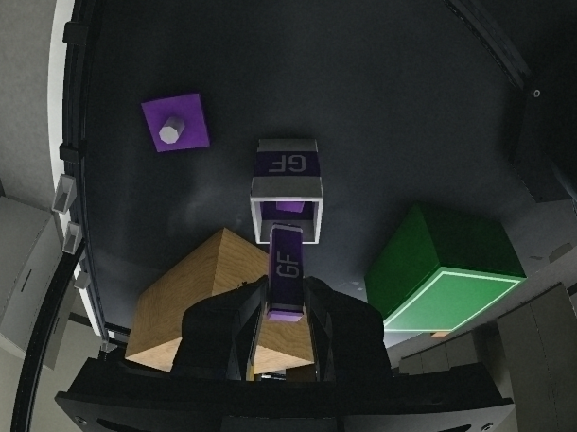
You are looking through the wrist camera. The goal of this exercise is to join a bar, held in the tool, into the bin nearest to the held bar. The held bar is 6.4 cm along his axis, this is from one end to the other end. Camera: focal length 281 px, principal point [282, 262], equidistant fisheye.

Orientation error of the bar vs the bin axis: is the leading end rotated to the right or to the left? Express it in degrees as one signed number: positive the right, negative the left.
0

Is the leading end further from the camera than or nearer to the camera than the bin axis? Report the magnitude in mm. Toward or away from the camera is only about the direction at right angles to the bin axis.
7.5 mm nearer

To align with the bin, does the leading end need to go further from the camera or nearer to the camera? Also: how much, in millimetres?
7.5 mm further

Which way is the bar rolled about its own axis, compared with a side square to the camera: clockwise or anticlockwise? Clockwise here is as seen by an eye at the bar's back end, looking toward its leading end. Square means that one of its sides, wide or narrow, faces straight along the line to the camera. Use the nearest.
Clockwise

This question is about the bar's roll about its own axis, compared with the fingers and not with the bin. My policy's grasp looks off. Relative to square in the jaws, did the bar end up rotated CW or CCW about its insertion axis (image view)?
CW

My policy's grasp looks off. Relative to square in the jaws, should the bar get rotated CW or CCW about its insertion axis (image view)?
CCW

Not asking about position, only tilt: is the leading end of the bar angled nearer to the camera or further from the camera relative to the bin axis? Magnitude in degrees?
5° nearer

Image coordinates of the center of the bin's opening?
[286, 223]

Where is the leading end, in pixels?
[285, 228]

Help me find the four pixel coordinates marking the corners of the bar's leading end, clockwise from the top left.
[273, 220], [302, 224], [297, 235], [269, 231]

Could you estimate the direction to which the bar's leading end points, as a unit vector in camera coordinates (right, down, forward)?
[0.02, -0.87, 0.50]

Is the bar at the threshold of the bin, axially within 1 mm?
No

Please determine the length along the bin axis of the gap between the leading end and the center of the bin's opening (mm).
11.7

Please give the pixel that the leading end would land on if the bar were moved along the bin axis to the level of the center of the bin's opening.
[286, 216]

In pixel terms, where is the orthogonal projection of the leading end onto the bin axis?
[286, 235]
